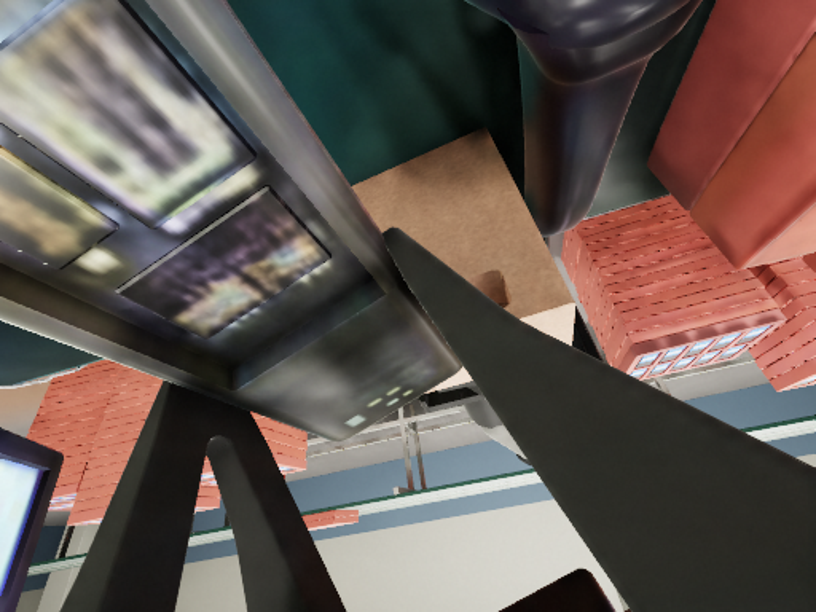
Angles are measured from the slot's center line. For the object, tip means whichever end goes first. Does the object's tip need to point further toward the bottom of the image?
No
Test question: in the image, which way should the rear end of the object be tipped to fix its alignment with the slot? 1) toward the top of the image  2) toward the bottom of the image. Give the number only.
2
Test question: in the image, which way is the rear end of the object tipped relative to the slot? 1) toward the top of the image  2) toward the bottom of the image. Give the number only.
1
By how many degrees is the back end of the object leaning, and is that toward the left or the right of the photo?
2°, toward the left.
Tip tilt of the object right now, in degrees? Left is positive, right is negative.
-2°
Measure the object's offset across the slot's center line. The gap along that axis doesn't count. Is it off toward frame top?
No
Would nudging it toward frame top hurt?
No
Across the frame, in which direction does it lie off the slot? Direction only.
left
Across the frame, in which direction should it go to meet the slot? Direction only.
right
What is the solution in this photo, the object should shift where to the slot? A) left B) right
B
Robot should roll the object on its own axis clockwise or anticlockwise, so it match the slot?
clockwise
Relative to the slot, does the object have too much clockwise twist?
No.
